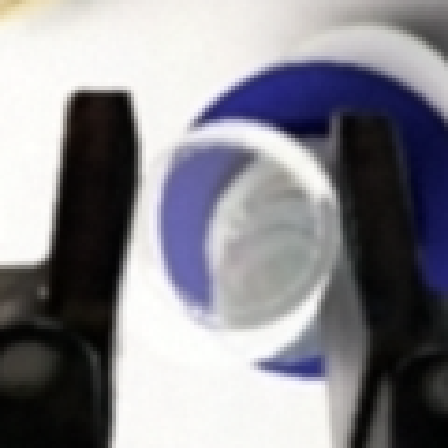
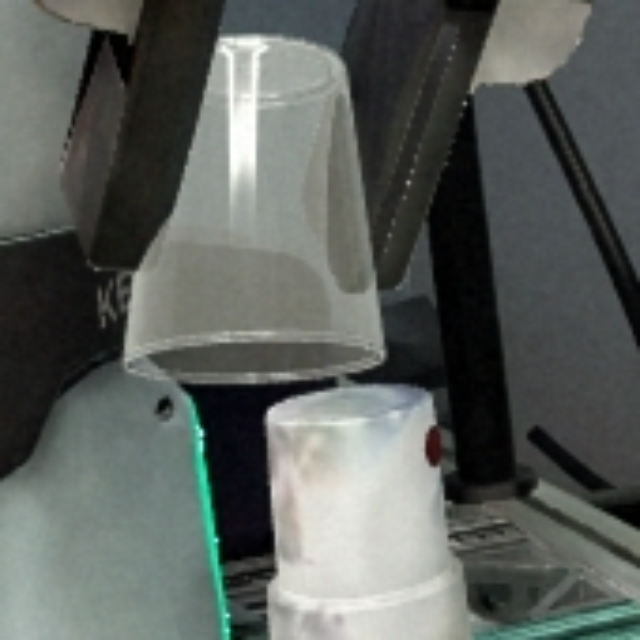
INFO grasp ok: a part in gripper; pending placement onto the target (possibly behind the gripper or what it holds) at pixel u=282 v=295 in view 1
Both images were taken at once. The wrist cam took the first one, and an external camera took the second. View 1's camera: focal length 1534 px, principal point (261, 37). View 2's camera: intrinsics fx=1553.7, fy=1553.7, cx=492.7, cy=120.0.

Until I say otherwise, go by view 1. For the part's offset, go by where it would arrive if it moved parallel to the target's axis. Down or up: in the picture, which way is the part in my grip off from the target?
up
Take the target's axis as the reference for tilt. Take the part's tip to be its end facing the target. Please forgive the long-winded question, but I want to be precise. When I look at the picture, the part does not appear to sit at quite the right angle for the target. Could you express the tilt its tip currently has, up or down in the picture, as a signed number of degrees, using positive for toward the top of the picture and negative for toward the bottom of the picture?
-16°
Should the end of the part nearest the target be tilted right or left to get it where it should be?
right
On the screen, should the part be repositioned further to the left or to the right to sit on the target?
It should be repositioned further to the right.
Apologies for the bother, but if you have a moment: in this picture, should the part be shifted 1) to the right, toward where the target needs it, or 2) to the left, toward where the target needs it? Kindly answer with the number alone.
1
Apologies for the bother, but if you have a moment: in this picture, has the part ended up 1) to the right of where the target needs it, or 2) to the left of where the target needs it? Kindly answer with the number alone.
2
